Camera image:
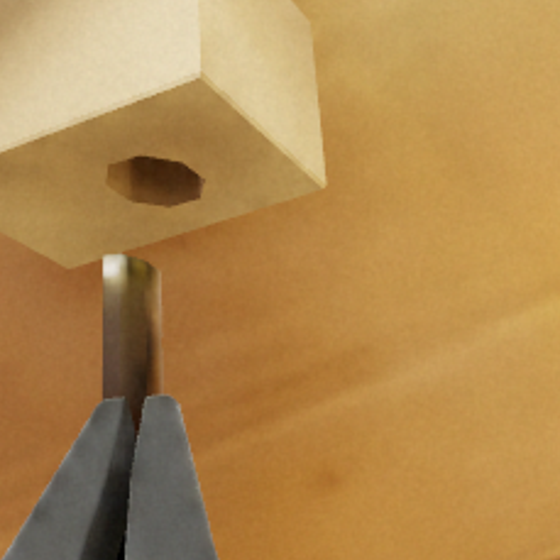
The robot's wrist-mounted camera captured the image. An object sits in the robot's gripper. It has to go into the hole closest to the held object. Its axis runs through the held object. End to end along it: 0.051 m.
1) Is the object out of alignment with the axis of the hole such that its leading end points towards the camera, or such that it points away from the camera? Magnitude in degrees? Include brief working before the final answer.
Leading end at [132, 264]
20 mm back along its center line: [133, 408]
If it were straight, that would be at [132, 410]
The difference has a component of 1.3 px towards the camera
At about 2.54 px/mm, that's 1.3 / 2.54 = 0.5 mm
Its rear end leans asin(0.5 / 20) = 1° that way, so its leading end points away from the camera
So: Away, 1°
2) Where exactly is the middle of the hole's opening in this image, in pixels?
[155, 182]
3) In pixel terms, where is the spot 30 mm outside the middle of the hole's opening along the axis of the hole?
[158, 390]
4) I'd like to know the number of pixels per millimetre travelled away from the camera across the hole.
3.6
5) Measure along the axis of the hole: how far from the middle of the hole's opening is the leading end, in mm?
12.3 mm
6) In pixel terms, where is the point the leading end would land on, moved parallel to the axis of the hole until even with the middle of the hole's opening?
[132, 183]
